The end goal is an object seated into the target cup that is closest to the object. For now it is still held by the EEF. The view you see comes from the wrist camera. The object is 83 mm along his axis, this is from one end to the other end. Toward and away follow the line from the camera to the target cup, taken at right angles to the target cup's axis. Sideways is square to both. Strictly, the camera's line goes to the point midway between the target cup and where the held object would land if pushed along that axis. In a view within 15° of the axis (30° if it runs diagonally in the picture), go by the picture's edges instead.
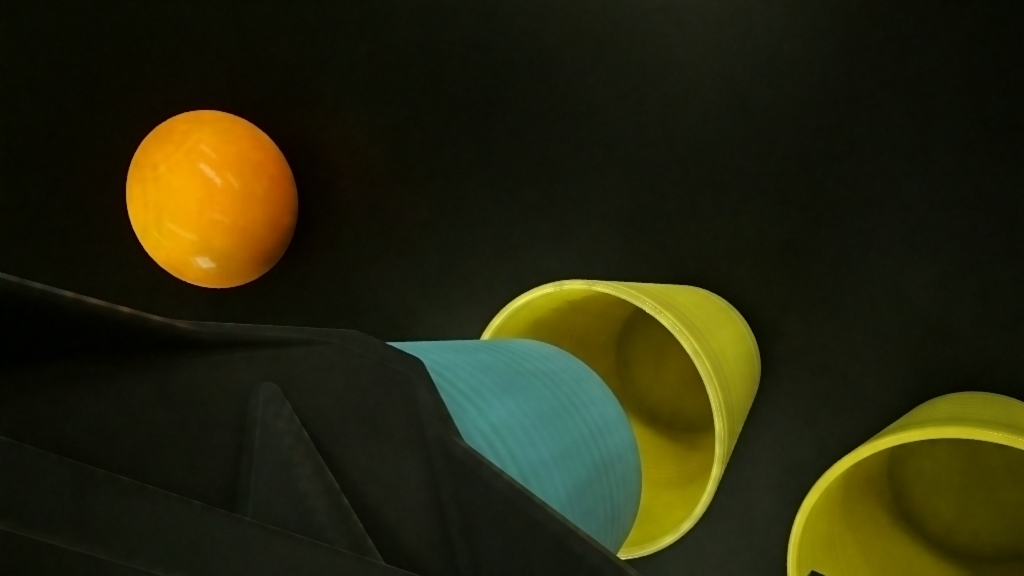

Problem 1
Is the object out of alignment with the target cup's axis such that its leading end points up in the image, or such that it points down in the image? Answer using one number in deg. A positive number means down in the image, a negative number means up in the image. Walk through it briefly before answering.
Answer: Leading end at (531, 457)
10 mm back along its center line: (508, 471)
If it were straight, that would be at (508, 471)
The difference has a component of 0.7 px up in the image
At about 4.71 px/mm, that's 0.7 / 4.71 = 0.1 mm
Its back end leans asin(0.1 / 10) = 1° that way, so its leading end points down in the image
=> +1
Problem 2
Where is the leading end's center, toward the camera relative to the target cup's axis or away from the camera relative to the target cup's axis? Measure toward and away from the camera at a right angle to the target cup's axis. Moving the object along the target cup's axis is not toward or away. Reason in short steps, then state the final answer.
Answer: Leading end at (531, 457), target cup at (583, 421)
Gap along the axis ≈ 40.8 mm
Pushed straight in, it lands at (606, 411)
Its miss has a component of 24.6 px toward the camera
Scale that way ≈ 3.2 px/mm
Offset = 24.6 / 3.2 = 7.7 mm
=> Toward
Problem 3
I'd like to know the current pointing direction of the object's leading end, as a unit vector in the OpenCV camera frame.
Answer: [0.52, -0.11, 0.85]
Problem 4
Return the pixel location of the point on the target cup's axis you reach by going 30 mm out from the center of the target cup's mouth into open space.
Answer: (529, 454)
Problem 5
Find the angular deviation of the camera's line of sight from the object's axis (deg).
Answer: 35°
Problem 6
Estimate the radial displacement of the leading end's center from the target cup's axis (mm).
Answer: 7.7 mm
